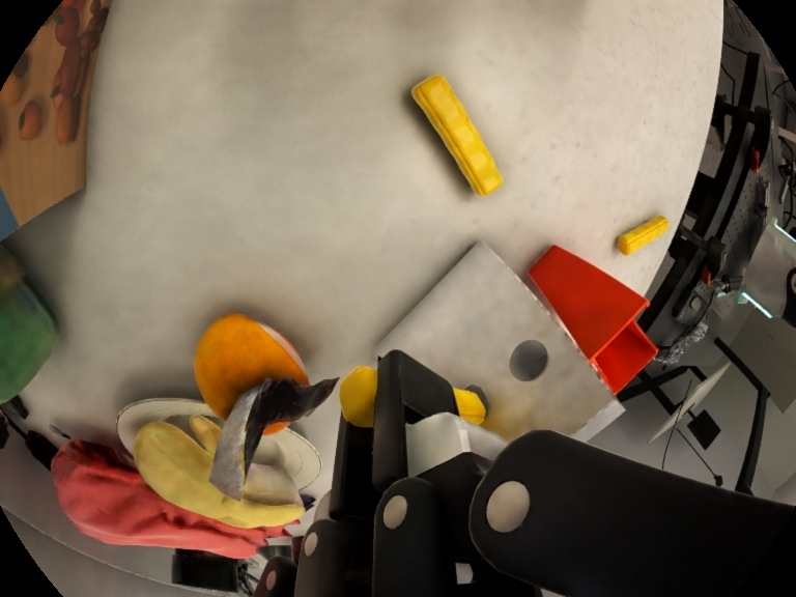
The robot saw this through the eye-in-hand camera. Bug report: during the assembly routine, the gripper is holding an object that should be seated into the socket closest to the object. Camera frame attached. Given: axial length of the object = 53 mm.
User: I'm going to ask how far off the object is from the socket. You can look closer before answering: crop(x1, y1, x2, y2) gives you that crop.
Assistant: crop(410, 340, 530, 460)
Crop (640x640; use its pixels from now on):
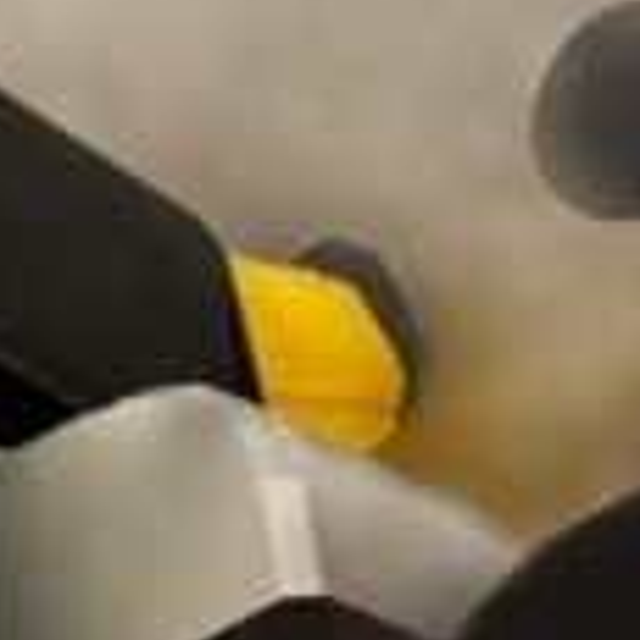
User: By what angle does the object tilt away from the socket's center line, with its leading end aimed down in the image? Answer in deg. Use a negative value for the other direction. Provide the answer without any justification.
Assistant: -5
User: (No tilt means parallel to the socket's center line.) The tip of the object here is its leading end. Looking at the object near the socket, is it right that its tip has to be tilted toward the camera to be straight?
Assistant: Yes
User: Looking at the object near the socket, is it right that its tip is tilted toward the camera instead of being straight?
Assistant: No
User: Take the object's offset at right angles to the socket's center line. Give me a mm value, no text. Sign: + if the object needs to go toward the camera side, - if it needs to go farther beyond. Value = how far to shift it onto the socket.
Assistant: -2
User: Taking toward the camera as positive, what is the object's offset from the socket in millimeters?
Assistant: 2 mm
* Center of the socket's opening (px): [320, 357]
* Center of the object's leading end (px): [322, 380]
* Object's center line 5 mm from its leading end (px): [282, 376]
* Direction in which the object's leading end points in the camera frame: [0.69, 0.34, 0.64]
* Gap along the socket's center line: 1 mm
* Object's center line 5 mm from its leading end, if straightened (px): [277, 367]
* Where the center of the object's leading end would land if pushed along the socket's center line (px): [331, 383]
